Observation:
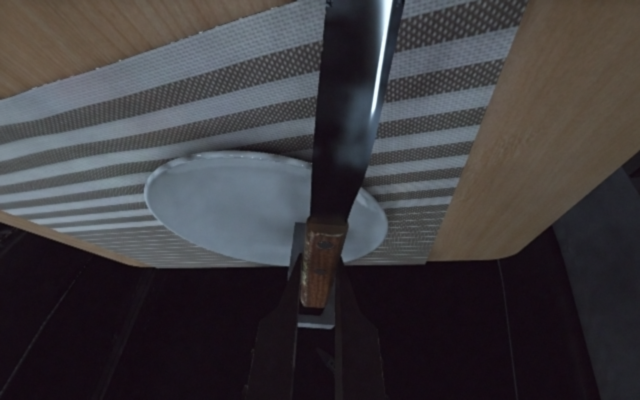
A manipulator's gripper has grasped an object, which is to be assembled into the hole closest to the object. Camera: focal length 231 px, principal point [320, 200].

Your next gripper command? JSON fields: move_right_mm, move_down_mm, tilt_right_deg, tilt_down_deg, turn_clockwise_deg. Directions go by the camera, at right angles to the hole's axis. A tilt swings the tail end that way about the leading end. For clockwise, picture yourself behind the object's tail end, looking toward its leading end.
{"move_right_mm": -3.3, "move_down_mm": -0.7, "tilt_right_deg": -1, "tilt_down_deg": 6, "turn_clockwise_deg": 0}

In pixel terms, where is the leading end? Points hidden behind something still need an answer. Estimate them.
[314, 298]

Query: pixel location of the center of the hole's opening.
[309, 302]

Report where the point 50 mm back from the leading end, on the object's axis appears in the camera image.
[319, 271]

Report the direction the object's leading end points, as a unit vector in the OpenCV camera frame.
[-0.07, 0.62, 0.78]

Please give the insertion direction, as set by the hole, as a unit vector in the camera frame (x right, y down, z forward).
[-0.05, 0.54, 0.84]

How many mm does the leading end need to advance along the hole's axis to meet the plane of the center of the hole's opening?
Can't tell exactly when looking along the axis: probably 11 to 32 mm. A side view would settle it.

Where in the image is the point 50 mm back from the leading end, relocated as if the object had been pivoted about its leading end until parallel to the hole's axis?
[317, 281]

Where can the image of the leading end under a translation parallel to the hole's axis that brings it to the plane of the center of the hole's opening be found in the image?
[313, 303]
